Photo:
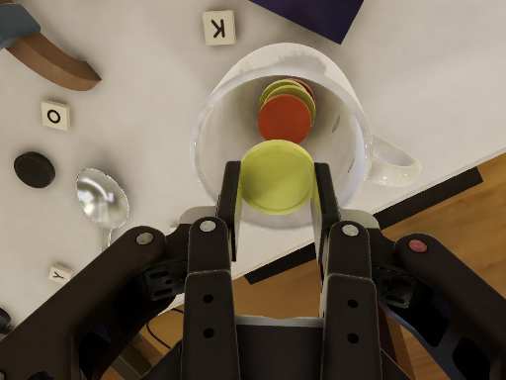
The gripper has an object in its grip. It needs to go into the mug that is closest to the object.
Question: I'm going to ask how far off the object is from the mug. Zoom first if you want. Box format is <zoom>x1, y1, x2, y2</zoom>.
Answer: <zoom>120, 0, 400, 280</zoom>
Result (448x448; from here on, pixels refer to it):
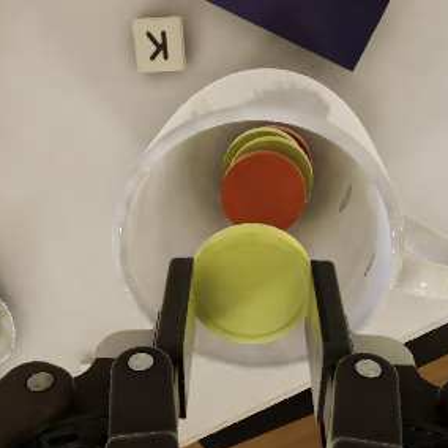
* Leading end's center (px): (251, 280)
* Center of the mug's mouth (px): (254, 256)
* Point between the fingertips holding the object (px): (250, 289)
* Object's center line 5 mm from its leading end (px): (251, 289)
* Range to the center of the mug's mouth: 16.7 cm
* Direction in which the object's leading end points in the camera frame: [0.05, -0.50, 0.86]
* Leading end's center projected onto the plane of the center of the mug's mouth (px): (253, 258)
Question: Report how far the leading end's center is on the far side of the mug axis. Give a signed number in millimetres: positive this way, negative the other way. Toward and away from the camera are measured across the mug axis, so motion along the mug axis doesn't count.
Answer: 0.7
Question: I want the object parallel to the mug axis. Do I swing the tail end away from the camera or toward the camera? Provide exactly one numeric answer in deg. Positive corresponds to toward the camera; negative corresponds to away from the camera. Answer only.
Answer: 0
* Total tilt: 4°
